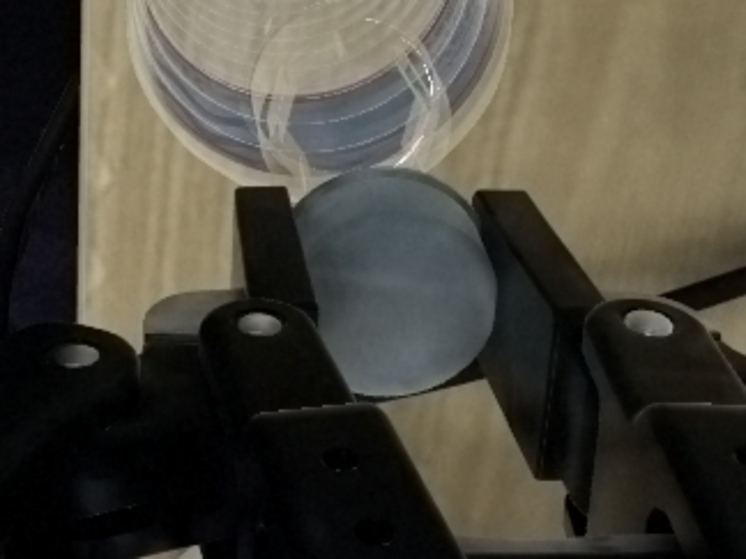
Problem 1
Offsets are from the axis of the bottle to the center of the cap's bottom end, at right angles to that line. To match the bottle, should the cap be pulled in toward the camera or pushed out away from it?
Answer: Pulled in
